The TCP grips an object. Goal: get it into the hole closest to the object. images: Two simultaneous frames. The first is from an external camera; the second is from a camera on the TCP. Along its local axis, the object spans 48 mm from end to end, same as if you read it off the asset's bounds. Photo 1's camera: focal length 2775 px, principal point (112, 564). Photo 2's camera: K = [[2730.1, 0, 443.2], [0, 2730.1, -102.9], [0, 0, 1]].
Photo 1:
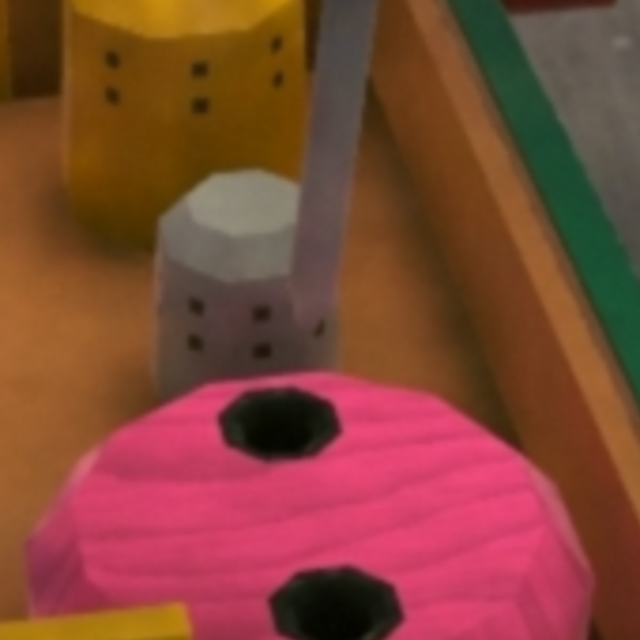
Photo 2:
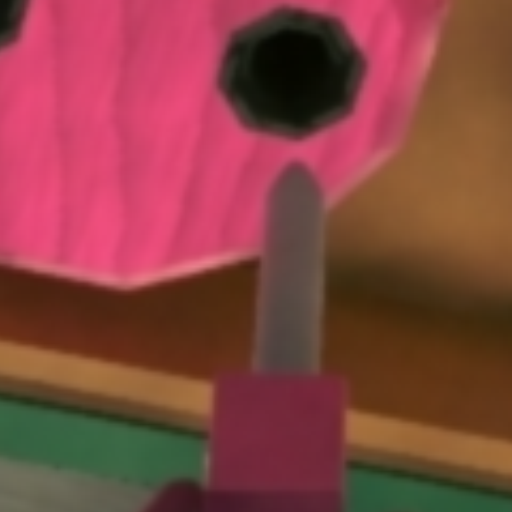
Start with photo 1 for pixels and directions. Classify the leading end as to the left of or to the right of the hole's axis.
Right
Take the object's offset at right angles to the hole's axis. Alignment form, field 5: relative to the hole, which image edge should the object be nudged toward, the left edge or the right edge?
Left edge
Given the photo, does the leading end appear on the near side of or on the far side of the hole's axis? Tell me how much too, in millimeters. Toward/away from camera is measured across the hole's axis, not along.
Far side, 1 mm
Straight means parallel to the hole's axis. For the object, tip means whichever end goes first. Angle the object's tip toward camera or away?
toward
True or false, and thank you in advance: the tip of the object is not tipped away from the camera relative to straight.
False
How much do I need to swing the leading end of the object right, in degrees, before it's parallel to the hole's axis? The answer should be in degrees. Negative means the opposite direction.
5
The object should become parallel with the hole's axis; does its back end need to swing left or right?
Left
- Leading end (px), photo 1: (307, 325)
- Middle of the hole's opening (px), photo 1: (279, 423)
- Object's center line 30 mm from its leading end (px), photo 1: (349, 10)
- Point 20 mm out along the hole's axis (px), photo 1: (281, 222)
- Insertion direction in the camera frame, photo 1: [0.03, 0.76, 0.65]
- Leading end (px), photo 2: (296, 168)
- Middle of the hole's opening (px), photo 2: (292, 74)
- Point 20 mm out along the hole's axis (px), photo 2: (311, 215)
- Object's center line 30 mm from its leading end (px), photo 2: (282, 444)
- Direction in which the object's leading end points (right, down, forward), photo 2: [-0.02, -0.44, 0.90]
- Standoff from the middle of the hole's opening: 10 mm
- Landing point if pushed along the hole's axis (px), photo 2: (288, 103)
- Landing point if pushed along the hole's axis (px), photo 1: (305, 417)
